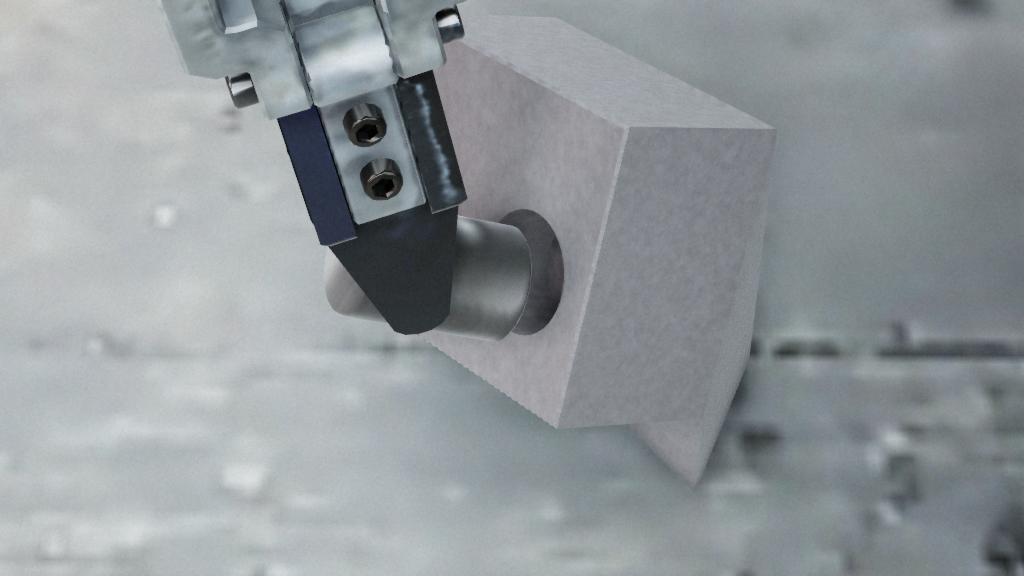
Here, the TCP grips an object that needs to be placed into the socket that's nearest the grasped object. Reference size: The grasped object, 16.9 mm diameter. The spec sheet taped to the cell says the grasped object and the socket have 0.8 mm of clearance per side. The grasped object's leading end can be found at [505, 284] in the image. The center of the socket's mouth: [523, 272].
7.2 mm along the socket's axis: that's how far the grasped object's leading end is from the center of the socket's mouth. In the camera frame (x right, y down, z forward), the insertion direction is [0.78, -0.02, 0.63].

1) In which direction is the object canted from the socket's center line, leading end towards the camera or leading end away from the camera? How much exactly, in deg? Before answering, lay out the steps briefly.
Leading end at [505, 284]
10 mm back along its center line: [443, 273]
If it were straight, that would be at [450, 285]
The difference has a component of 8.4 px away from the camera
At about 4.27 px/mm, that's 8.4 / 4.27 = 2.0 mm
Its back end leans asin(2.0 / 10) = 12° that way, so its leading end points towards the camera
=> towards, 12°
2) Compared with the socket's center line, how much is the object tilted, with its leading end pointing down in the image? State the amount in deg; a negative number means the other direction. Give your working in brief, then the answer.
Leading end at [505, 284]
10 mm back along its center line: [443, 273]
If it were straight, that would be at [450, 285]
The difference has a component of 12.7 px up in the image
At about 7.0 px/mm, that's 12.7 / 7.0 = 1.8 mm
Its back end leans asin(1.8 / 10) = 10° that way, so its leading end points down in the image
=> 10
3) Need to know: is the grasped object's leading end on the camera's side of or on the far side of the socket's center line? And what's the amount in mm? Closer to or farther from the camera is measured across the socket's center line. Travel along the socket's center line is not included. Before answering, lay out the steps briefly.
Leading end at [505, 284], socket at [523, 272]
Gap along the axis ≈ 7.2 mm
Pushed straight in, it lands at [543, 283]
Its miss has a component of 20.1 px towards the camera
Scale that way ≈ 4.31 px/mm
Offset = 20.1 / 4.31 = 4.7 mm
=> camera's side, 4.7 mm
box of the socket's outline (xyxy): [484, 209, 563, 335]
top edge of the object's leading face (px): [513, 226]
